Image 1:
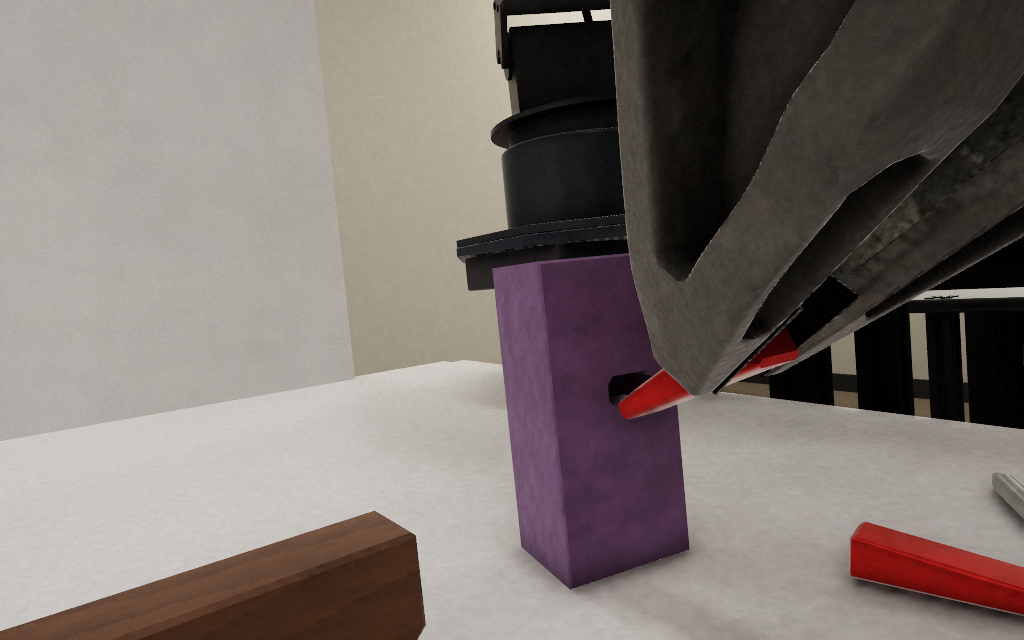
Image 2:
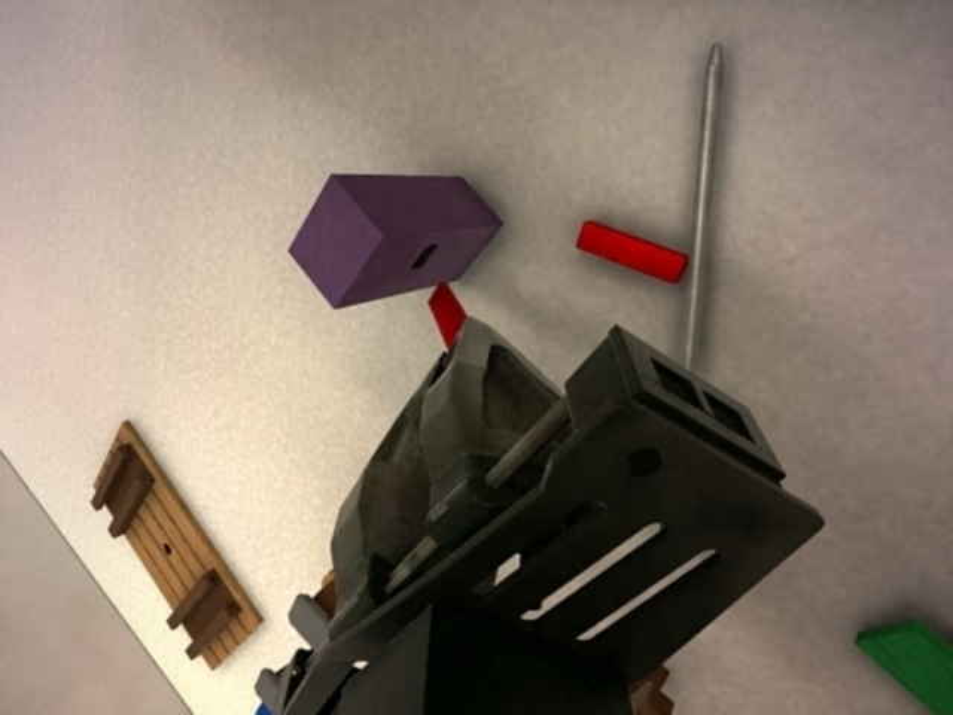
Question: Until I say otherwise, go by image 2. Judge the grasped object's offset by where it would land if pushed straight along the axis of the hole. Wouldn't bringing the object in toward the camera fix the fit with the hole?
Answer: Yes
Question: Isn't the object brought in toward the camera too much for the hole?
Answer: No
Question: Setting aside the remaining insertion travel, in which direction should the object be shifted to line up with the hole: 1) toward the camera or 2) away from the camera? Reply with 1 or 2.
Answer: 1
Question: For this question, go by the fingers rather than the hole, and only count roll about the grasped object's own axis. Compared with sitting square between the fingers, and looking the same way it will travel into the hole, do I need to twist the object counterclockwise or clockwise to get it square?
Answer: clockwise
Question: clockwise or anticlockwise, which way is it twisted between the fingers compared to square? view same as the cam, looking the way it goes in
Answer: anticlockwise
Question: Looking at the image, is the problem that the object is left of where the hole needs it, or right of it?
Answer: It's left of it.
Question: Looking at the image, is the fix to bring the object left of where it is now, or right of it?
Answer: The fix is to bring it right.
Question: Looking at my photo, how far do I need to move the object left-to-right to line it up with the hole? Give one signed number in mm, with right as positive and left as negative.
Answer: +5.2 mm
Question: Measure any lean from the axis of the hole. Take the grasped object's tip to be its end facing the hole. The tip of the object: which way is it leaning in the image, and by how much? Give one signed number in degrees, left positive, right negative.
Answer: -9°
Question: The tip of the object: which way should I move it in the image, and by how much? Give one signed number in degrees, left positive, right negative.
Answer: 9°
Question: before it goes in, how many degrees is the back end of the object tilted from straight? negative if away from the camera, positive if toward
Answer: +25°
